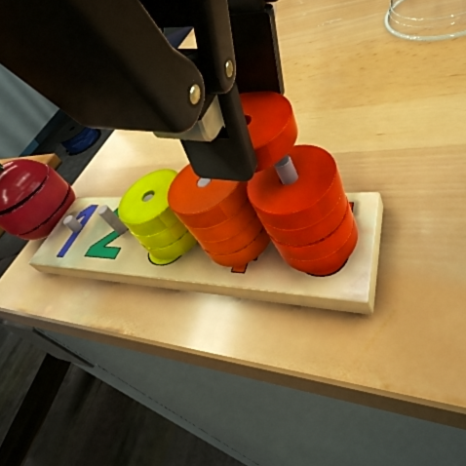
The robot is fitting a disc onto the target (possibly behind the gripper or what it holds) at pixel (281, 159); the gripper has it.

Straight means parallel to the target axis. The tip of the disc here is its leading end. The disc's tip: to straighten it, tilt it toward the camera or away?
Toward, by 2°.
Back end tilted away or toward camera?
toward
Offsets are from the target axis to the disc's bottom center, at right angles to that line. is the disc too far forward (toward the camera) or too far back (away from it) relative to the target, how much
too far back, 7 mm
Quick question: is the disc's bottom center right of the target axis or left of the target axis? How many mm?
7 mm left
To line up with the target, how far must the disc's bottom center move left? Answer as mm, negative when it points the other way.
-7
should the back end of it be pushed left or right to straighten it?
left
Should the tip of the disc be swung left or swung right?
It should be swung right.
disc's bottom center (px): (250, 141)
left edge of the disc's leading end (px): (205, 160)
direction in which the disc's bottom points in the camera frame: [0.30, 0.71, 0.63]
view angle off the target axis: 50°
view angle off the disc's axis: 53°
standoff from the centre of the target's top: 9 mm
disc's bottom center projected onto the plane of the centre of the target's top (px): (258, 158)
